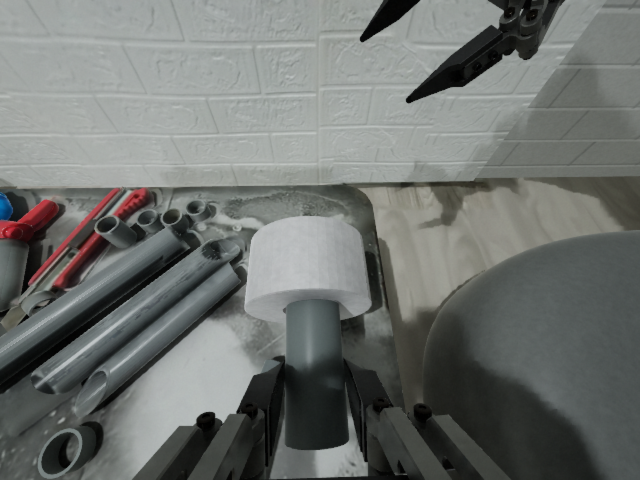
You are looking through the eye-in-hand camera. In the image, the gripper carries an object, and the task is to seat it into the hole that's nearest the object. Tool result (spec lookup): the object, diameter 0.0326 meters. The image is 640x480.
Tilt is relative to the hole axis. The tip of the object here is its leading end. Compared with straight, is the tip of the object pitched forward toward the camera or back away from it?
The tip is pitched forward toward the camera.

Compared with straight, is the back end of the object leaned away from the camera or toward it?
Away from the camera

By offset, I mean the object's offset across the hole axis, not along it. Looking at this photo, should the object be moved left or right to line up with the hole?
It should be moved left.

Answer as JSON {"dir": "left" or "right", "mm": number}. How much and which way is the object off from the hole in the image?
{"dir": "right", "mm": 3}

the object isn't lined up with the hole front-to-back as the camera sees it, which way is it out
forward, toward the camera

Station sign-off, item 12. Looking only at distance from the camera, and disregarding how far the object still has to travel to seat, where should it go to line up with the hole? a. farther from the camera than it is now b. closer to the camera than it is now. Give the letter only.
a

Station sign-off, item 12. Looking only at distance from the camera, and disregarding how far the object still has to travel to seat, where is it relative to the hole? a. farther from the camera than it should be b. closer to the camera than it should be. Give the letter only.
b
